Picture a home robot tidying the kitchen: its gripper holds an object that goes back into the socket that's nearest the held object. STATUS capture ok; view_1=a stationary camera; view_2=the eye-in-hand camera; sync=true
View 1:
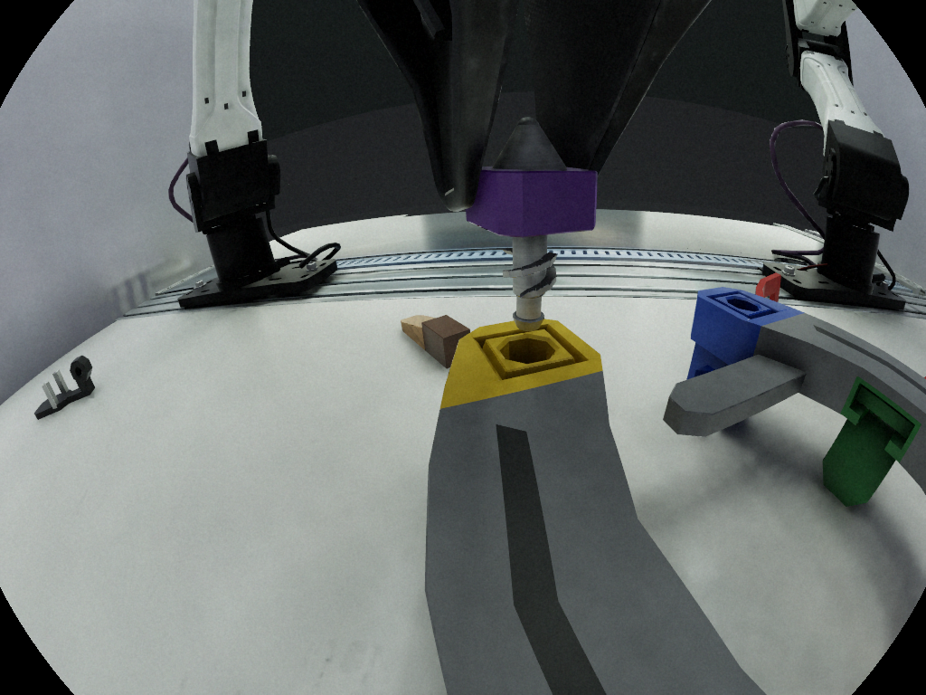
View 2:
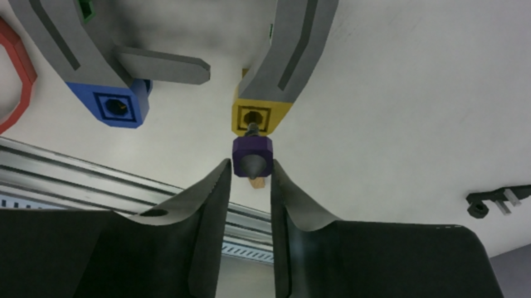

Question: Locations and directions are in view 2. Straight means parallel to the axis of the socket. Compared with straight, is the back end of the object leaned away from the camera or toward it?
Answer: Toward the camera
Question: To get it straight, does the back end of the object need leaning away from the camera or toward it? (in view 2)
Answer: Away from the camera
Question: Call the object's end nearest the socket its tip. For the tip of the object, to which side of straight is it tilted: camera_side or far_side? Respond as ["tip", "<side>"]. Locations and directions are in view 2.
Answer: ["tip", "far_side"]
